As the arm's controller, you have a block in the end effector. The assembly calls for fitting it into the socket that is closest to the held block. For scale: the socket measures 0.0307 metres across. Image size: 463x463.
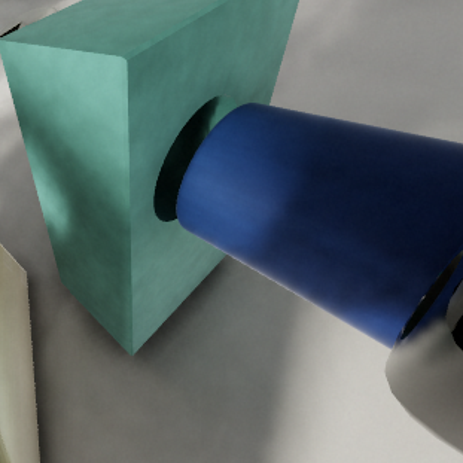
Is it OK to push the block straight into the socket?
Yes. It's lined up and straight, so push it straight in.
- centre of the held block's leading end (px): (218,169)
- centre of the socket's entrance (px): (197,162)
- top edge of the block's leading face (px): (254,103)
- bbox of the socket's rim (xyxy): [153, 94, 237, 221]
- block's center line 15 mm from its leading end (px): (315,206)
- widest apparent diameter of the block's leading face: 144 px
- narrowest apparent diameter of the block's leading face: 53 px
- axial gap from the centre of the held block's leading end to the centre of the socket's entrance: 3.9 mm
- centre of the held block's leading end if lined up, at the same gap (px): (217,169)
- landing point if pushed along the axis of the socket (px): (198,161)
